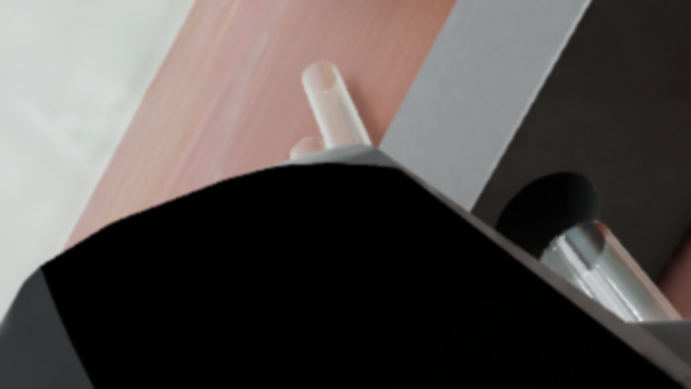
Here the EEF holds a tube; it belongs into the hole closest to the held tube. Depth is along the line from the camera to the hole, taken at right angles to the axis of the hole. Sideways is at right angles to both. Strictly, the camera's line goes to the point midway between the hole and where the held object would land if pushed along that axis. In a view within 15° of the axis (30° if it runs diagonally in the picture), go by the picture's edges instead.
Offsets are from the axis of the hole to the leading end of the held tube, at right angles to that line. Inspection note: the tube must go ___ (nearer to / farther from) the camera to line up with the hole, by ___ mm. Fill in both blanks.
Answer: Nearer to, 5.5 mm
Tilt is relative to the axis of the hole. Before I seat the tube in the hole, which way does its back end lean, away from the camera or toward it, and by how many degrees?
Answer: Away from the camera, by 9 degrees.
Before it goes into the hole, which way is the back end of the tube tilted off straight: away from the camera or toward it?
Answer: The back end is tilted 9° away from the camera.
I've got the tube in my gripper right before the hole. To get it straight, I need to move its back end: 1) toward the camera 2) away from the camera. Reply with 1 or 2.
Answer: 1
